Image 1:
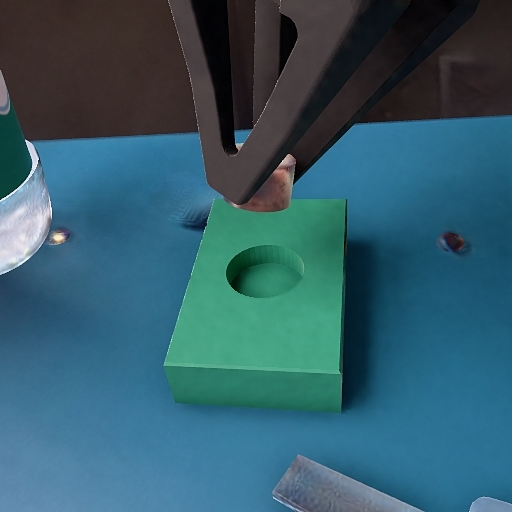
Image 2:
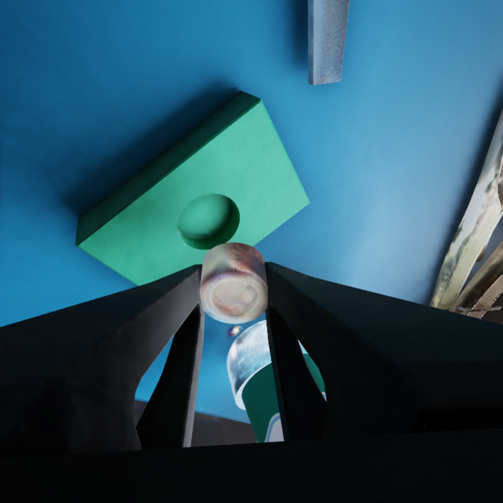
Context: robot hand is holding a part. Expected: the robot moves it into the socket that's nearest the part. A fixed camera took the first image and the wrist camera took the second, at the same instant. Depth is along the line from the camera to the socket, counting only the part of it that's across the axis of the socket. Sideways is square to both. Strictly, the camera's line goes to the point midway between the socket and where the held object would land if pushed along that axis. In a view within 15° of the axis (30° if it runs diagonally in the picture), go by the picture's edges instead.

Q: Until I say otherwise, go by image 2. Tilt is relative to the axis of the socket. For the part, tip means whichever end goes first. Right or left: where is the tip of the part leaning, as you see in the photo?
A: right
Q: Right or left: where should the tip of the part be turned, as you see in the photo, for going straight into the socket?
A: left
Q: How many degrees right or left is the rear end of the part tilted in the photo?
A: 19° left.
